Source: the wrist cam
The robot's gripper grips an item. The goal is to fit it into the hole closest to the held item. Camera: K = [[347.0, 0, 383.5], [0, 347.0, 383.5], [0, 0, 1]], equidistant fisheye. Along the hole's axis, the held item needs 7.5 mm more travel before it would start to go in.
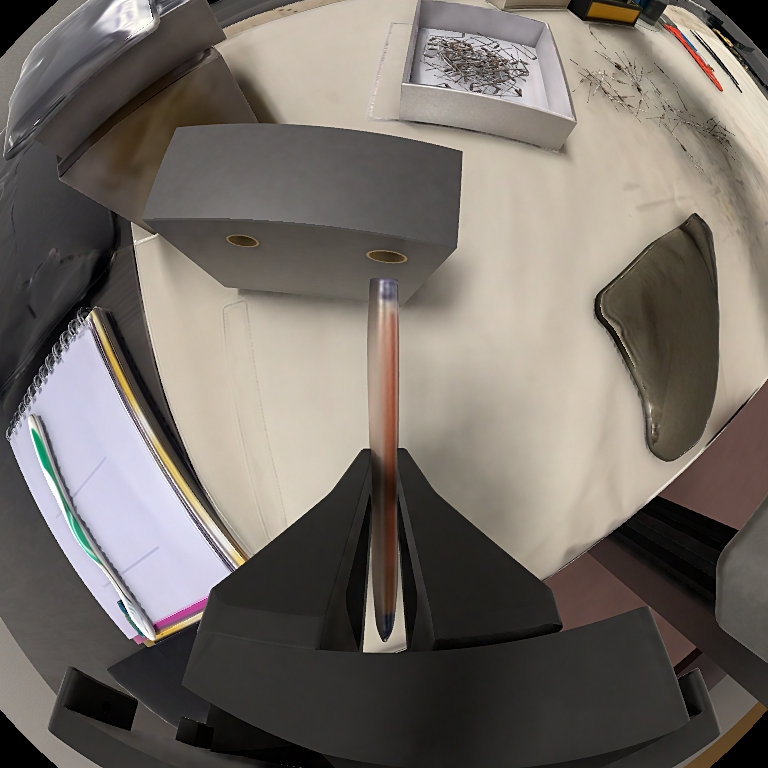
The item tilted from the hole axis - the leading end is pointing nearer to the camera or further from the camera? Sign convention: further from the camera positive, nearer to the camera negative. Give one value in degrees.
-5
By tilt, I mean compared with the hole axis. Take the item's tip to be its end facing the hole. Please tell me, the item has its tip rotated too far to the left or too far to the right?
Too far to the left.
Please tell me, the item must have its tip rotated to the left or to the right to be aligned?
To the right.
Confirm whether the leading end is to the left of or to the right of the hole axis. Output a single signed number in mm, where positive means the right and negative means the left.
0
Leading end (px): (383, 279)
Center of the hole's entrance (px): (386, 256)
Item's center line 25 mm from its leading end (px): (383, 356)
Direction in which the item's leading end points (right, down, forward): [0.00, -1.00, -0.09]
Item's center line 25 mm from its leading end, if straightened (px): (373, 356)
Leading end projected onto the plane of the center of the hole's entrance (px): (386, 258)
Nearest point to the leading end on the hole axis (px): (384, 278)
